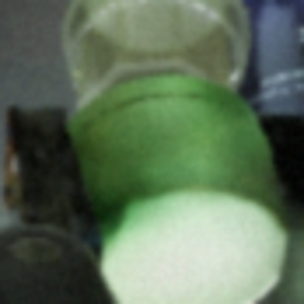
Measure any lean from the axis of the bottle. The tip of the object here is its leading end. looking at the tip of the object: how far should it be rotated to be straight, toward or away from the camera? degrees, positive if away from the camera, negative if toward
+6°
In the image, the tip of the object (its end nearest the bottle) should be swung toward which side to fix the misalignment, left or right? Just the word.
right
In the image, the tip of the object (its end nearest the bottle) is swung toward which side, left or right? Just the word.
left
